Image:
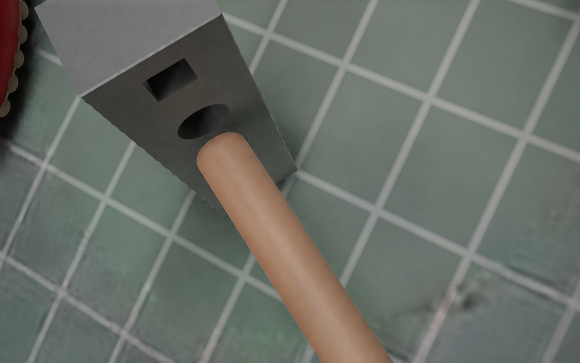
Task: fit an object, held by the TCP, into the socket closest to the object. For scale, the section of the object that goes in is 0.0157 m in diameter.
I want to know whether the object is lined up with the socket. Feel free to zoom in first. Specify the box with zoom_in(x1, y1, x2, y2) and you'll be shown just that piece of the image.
zoom_in(80, 60, 340, 320)
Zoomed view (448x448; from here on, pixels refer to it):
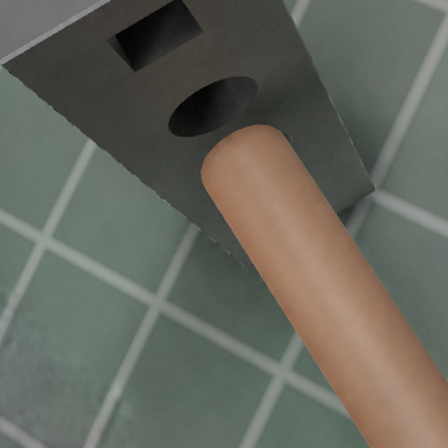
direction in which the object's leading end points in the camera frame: [-0.54, -0.80, 0.27]
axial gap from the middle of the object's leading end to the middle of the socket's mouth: 6 mm
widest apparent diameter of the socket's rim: 99 px
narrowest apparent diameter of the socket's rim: 43 px
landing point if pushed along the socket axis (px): [218, 116]
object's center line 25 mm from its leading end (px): [312, 266]
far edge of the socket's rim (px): [223, 125]
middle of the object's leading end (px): [233, 144]
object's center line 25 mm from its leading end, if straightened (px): [304, 270]
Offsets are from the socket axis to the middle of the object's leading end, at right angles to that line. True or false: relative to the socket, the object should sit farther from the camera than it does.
False
